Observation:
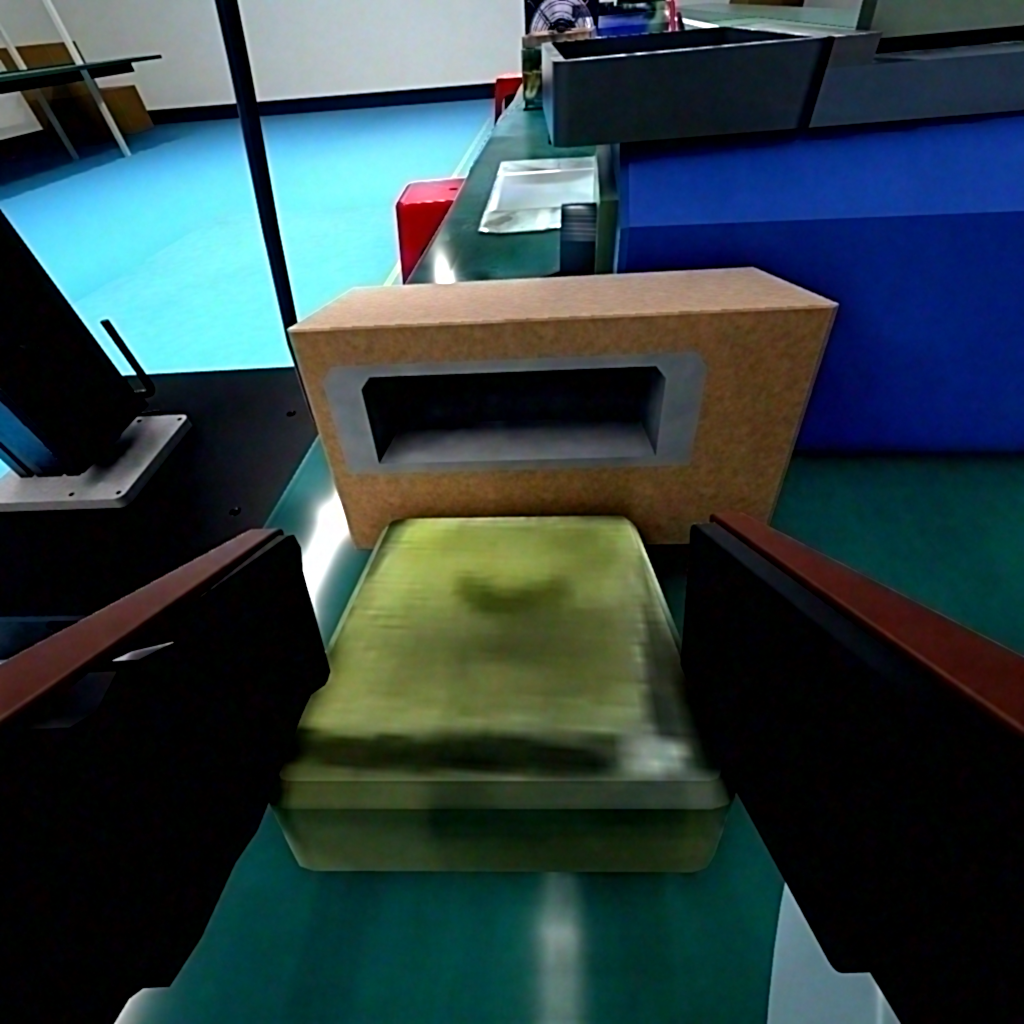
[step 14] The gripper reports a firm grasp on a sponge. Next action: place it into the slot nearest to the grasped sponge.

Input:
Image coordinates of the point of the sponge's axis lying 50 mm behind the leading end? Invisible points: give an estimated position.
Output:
(502, 734)

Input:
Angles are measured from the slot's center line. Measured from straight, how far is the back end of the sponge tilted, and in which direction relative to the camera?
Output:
6°, toward the camera

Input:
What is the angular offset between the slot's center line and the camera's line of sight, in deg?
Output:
24°

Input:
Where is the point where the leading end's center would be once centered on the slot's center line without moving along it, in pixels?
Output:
(512, 423)

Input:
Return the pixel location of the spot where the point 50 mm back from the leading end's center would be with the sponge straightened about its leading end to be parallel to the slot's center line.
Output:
(494, 754)

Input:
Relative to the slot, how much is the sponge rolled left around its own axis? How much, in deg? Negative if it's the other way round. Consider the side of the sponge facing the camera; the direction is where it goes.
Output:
-1

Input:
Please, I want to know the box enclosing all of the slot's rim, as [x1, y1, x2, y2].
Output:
[358, 365, 667, 463]

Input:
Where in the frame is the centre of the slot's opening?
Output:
(512, 418)

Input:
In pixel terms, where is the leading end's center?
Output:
(509, 543)

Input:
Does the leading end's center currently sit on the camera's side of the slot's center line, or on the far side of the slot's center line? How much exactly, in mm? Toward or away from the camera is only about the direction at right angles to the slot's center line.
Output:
Far side, 30 mm

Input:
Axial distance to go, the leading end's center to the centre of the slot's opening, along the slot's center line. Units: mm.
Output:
3 mm

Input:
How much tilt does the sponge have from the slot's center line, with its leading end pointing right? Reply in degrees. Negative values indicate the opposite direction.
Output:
-1

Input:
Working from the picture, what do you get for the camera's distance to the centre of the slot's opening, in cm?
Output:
9.9 cm

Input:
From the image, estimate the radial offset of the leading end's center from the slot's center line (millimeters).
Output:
30 mm
